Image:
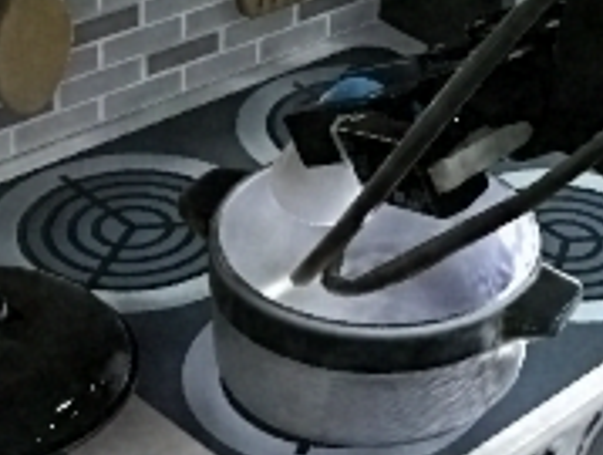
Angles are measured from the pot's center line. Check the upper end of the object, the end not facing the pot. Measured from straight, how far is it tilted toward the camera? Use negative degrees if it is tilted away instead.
17.2°

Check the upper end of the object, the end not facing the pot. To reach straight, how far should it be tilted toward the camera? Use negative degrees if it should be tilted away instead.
-17.2°

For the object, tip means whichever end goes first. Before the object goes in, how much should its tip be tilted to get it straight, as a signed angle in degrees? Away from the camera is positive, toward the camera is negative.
-17.2°

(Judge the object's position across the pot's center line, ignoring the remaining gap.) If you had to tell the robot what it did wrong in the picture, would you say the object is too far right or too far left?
I'd say it's too far left.

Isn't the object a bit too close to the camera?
No

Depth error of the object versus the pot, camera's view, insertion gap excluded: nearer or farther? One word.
farther

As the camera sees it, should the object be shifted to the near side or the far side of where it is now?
the near side

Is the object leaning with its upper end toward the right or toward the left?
Its upper end is leaning toward the right.
